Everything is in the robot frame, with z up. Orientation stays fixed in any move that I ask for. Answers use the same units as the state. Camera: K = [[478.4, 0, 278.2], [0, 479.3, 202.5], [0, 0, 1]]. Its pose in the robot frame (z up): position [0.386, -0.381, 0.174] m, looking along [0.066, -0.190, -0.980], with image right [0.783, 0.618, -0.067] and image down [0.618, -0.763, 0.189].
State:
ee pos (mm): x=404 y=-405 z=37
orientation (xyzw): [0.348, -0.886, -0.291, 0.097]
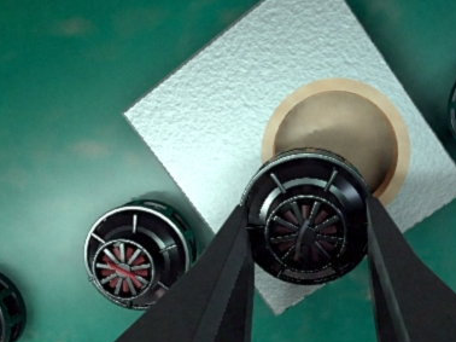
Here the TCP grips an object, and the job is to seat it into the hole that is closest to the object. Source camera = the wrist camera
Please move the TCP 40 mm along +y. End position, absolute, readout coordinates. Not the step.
x=404 y=-365 z=37
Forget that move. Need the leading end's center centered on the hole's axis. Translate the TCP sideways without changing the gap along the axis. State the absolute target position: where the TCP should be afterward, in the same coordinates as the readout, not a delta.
x=401 y=-387 z=37
